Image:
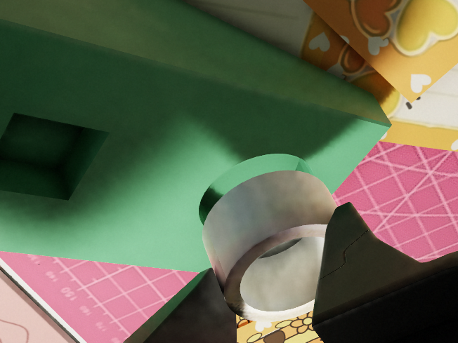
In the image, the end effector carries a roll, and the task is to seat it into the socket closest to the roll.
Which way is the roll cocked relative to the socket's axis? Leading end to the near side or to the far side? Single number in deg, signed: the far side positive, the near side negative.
5
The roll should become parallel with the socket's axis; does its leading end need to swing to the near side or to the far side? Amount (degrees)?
near side, 5°
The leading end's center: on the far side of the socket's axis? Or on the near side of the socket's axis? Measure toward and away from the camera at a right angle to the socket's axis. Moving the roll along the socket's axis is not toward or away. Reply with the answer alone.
near side
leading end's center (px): (267, 221)
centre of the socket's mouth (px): (257, 197)
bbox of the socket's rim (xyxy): [198, 154, 314, 237]
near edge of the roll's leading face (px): (248, 179)
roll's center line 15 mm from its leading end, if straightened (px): (288, 267)
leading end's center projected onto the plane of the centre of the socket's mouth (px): (238, 159)
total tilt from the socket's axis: 5°
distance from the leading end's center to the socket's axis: 19 mm
